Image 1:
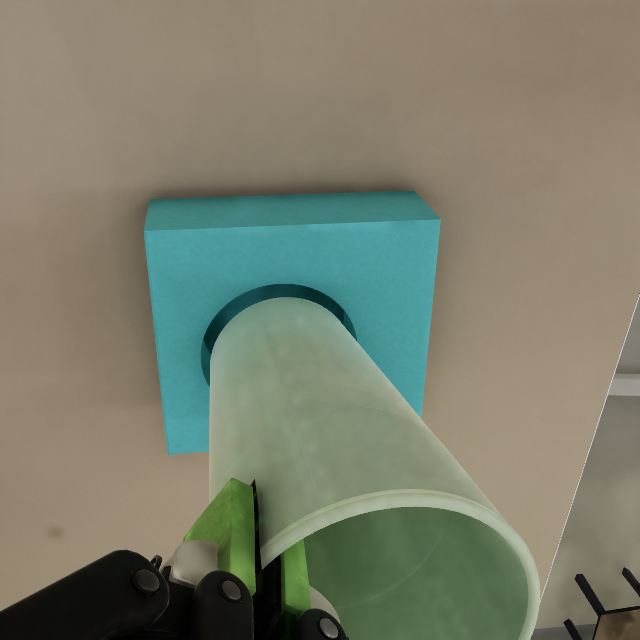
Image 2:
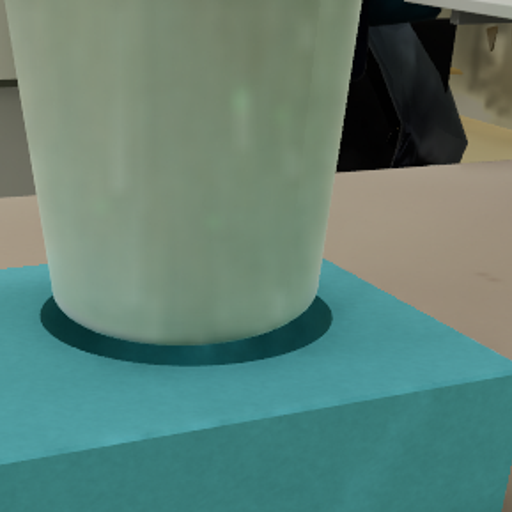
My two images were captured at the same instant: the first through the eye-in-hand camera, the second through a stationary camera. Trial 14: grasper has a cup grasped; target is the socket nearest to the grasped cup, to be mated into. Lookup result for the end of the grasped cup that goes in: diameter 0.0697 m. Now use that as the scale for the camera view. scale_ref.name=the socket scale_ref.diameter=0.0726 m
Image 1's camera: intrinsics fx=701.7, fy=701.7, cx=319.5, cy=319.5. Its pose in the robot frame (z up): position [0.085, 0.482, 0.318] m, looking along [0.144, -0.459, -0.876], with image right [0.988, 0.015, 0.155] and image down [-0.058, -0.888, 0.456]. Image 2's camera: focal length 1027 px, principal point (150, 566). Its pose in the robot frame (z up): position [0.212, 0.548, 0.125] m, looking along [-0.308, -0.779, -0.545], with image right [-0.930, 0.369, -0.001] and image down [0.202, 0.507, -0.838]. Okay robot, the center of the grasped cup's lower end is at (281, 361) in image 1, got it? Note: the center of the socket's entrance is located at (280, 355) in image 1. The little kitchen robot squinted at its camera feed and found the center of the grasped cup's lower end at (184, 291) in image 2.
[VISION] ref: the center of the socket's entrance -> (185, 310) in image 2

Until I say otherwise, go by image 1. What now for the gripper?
Tilt the cup's back end 3.7 degrees left and 3.3 degrees away from the camera, pivoting on its leading end. Then guide it straight in.
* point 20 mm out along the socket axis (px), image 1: (285, 378)
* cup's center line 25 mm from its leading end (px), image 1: (291, 388)
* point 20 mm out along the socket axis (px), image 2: (187, 229)
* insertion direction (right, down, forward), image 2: [0.00, 0.84, 0.55]
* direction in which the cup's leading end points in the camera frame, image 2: [0.03, 0.79, 0.61]
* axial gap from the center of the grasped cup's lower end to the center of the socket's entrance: 4.6 mm
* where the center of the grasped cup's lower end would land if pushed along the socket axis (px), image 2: (184, 309)
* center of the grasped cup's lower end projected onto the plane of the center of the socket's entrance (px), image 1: (280, 356)
